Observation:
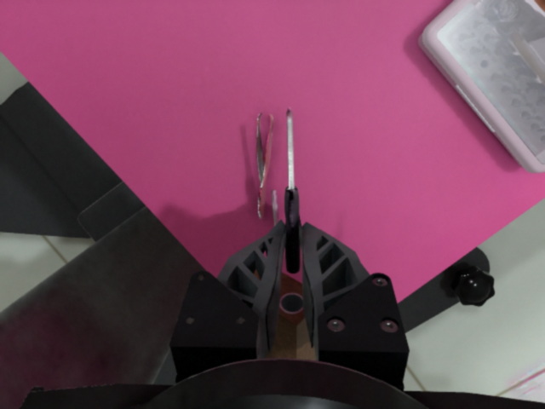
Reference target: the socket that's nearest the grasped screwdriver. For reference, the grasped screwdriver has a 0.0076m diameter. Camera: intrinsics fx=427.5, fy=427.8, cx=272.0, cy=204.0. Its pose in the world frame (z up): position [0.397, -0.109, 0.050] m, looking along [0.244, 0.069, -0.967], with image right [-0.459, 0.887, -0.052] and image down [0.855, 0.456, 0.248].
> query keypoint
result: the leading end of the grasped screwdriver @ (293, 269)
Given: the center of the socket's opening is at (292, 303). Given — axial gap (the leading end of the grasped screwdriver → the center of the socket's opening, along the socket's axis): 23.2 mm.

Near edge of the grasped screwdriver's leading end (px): (293, 274)
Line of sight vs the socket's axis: 40.6°
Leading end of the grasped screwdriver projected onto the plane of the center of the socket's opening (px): (293, 300)
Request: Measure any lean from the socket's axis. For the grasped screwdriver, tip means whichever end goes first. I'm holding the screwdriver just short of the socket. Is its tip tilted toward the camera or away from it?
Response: Toward the camera.
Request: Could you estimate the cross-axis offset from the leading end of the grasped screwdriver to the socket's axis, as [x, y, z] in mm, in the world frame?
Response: [0.8, -0.3, 1.5]
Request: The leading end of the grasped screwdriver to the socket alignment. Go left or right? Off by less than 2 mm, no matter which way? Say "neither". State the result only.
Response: neither
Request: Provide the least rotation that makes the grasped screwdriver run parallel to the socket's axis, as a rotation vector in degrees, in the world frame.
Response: [-3, 4, -1]
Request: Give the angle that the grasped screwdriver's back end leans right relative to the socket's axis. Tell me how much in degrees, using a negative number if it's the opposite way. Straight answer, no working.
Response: -1.0
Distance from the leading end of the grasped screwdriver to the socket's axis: 1.7 mm
